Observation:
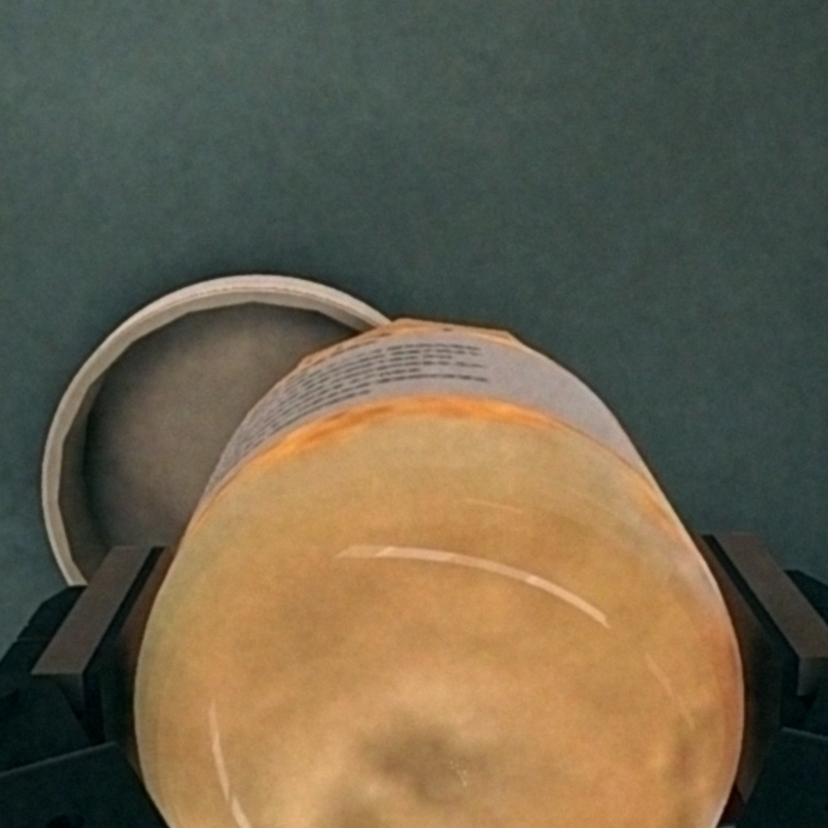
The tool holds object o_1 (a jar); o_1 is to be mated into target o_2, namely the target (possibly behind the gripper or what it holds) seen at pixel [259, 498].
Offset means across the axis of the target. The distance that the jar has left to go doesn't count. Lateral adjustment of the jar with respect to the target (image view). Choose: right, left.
Left

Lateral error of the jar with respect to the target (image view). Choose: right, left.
Right

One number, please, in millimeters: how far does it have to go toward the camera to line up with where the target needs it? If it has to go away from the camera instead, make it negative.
+2 mm

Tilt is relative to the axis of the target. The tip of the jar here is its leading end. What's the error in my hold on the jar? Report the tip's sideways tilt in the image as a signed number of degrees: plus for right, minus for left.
4°

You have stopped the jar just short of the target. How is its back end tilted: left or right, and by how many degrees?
Left, 4°

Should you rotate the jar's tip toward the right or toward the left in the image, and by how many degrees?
Toward the left, 4°
